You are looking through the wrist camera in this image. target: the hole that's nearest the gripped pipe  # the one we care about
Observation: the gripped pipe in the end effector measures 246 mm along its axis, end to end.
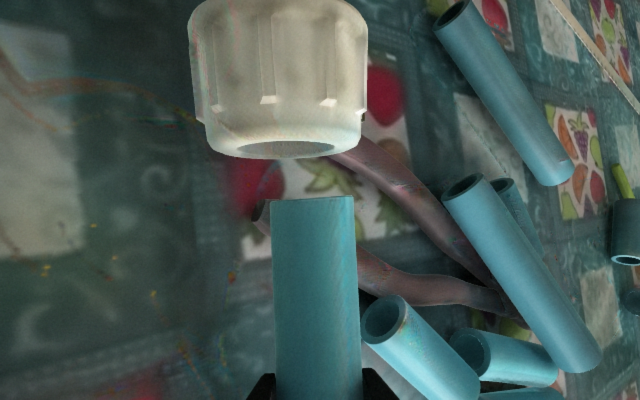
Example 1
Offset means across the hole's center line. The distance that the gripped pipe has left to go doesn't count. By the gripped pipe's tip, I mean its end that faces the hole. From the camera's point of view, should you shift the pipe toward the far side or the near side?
The near side
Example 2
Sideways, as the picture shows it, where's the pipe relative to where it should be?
Too far right
